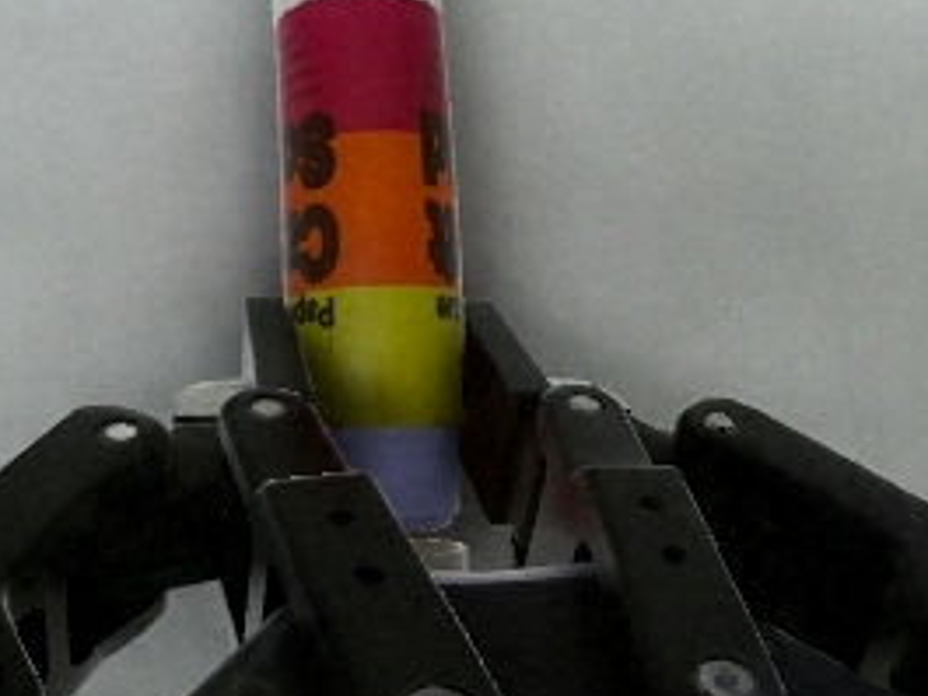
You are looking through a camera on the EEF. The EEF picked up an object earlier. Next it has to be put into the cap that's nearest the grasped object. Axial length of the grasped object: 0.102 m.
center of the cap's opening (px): (376,548)
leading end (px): (375,526)
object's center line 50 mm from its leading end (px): (369,219)
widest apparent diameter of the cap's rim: 170 px
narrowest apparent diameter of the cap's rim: 19 px
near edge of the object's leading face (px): (375,534)
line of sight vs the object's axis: 84 degrees
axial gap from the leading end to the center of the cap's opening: 3.3 mm
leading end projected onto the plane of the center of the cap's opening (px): (375,547)
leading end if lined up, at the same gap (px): (376,527)
